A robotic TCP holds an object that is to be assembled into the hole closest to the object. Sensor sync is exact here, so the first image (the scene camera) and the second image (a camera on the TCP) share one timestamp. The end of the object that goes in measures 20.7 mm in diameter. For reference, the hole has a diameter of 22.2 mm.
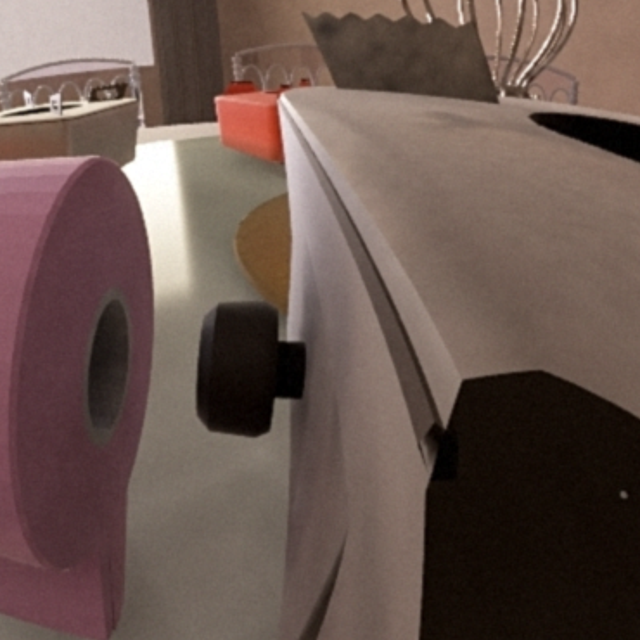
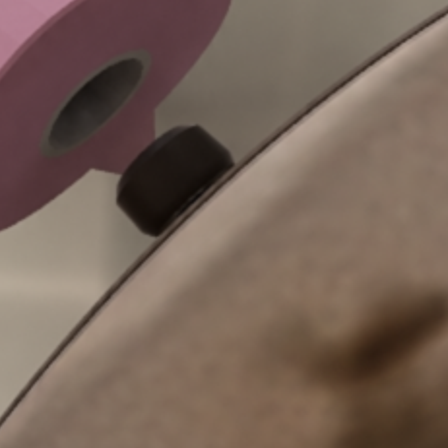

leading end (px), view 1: [202, 365]
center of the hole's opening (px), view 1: [111, 367]
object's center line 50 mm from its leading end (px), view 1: [504, 372]
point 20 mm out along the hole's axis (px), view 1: [234, 377]
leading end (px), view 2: [150, 157]
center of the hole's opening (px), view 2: [96, 104]
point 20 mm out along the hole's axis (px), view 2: [173, 175]
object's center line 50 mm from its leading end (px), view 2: [340, 357]
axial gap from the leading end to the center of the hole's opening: 15 mm
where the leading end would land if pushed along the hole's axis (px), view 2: [91, 104]
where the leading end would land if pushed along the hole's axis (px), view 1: [109, 358]

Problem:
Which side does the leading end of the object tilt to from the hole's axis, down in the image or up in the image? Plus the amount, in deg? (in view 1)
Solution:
down, 1 deg

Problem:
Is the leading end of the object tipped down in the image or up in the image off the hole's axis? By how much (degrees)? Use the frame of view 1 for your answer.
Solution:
down, 1 deg

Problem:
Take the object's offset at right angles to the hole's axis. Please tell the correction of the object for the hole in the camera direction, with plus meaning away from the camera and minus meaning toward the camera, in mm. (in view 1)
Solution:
+1 mm

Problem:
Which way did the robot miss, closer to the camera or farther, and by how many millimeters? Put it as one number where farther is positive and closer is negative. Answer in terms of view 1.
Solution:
-1 mm

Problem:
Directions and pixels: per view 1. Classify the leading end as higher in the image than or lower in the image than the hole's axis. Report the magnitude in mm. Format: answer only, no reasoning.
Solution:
higher, 1 mm

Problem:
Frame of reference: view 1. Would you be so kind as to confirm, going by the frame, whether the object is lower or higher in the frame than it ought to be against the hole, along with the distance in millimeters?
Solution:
Higher, 1 mm
